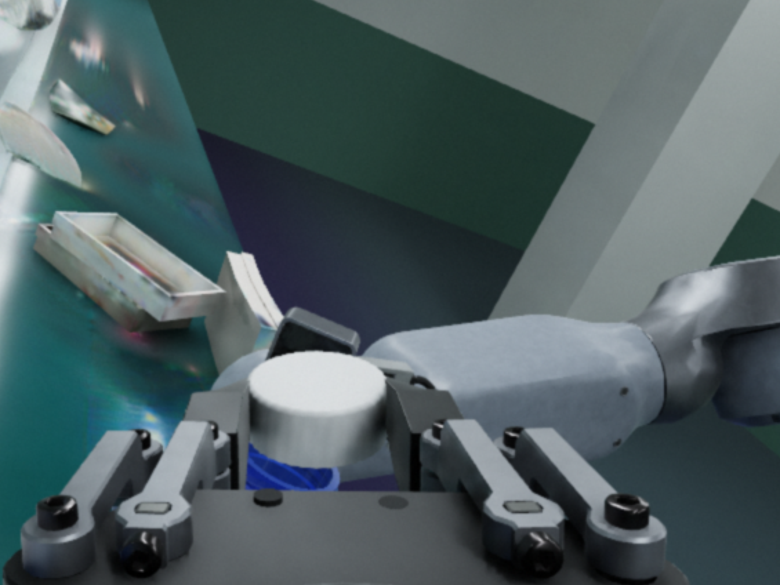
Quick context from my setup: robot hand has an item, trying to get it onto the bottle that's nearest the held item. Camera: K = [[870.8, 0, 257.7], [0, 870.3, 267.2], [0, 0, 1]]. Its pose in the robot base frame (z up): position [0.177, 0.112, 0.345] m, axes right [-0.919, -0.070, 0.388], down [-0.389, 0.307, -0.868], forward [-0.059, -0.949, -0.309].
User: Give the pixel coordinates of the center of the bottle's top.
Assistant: (287, 456)

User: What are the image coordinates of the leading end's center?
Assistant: (316, 431)

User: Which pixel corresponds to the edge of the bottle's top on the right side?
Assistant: (339, 483)

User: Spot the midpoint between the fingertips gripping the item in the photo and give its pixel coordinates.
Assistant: (316, 387)

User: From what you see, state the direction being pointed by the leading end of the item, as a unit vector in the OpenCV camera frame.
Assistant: [0.02, 0.95, 0.32]

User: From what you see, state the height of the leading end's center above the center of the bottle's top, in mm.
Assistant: 8 mm

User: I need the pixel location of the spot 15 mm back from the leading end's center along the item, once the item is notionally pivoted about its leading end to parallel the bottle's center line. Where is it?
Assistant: (340, 384)

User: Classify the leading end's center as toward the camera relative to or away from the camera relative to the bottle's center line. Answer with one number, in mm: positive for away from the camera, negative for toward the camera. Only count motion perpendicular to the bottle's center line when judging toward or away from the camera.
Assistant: 4

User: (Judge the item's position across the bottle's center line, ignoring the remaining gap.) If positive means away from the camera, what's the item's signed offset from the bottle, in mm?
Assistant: +4 mm

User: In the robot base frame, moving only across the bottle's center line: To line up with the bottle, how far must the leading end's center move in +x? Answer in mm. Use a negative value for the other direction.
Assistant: 5

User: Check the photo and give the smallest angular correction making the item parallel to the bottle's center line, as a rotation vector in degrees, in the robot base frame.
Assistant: [1, -24, 0]

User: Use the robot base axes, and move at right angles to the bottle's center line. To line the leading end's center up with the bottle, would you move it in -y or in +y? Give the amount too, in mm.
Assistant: +y, 3 mm

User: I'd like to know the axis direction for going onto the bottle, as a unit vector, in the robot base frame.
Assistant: [0.00, 0.00, -1.00]

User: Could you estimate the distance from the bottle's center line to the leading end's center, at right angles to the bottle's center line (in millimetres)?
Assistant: 6 mm
